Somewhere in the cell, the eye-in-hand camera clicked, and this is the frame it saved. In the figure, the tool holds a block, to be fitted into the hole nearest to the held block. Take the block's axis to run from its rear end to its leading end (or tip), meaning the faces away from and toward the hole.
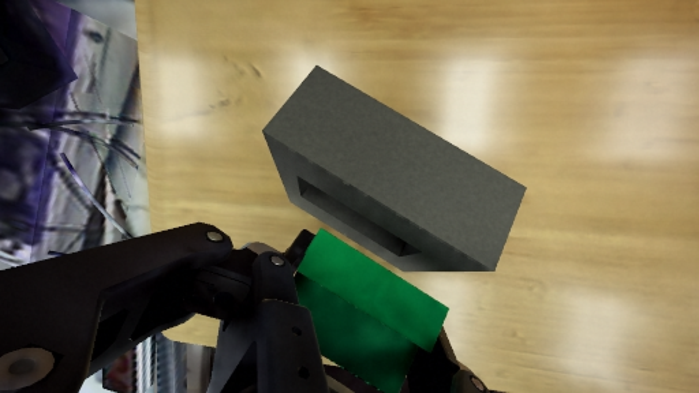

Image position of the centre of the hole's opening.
(353, 220)

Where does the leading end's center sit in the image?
(375, 267)

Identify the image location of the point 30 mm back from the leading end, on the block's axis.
(342, 330)

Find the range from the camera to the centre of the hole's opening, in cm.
13.7 cm

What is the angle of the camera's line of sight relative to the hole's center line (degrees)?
76.7°

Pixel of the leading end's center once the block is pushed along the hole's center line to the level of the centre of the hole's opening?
(391, 237)

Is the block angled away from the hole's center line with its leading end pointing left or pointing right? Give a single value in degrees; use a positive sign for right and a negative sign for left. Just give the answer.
-0.3

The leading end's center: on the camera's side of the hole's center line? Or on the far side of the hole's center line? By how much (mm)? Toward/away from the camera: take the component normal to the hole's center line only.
Can't tell exactly from this view: probably between 12.0 mm to the camera's side and 1.0 mm to the far side. I'd look again from closer, or from another side.

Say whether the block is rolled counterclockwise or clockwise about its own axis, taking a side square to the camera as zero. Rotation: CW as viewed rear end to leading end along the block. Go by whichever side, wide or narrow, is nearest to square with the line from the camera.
Clockwise

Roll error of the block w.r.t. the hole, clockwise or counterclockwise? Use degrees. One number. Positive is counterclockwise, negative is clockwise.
-4.7

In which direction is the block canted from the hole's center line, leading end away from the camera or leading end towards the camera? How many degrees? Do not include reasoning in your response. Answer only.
Away, 0.2°
